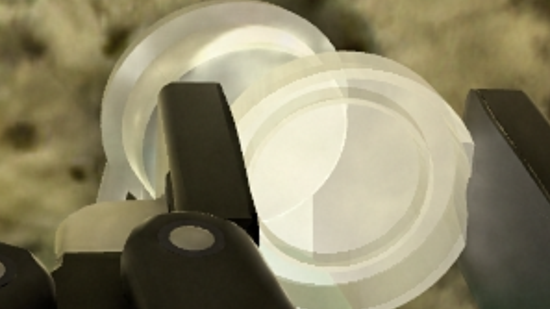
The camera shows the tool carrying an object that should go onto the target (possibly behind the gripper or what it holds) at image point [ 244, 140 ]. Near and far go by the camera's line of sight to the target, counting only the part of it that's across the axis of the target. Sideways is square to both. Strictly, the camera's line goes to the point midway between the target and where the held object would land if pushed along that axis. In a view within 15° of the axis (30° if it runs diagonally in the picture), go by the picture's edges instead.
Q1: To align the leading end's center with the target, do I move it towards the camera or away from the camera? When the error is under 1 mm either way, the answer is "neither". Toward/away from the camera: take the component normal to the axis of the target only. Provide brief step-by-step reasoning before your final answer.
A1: Leading end at (332, 172), target at (244, 140)
Gap along the axis ≈ 6.1 mm
Pushed straight on, it lands at (315, 150)
Its miss has a component of 49.3 px away from the camera
Scale that way ≈ 6.91 px/mm
Offset = 49.3 / 6.91 = 7.1 mm
So: towards

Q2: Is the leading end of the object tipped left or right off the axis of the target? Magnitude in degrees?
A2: right, 7°

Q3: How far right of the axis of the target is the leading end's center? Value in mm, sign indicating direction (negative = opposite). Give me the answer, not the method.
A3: 6.3

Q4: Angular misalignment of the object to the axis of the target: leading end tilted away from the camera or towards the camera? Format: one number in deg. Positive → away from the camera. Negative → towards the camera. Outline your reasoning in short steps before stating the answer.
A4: If it were straight, the object would be seen about 35° from end-on
It's seen about 28° from end-on
Its back end leans 35 - 28 = 7° towards the camera, so its leading end points away from the camera
So: 7

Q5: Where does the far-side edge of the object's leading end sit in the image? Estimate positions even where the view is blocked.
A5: (399, 267)

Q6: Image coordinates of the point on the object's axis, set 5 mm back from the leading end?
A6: (340, 190)

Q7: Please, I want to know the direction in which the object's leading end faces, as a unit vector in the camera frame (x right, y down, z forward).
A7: [-0.03, -0.33, 0.94]

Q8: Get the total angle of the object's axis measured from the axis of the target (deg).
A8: 11°
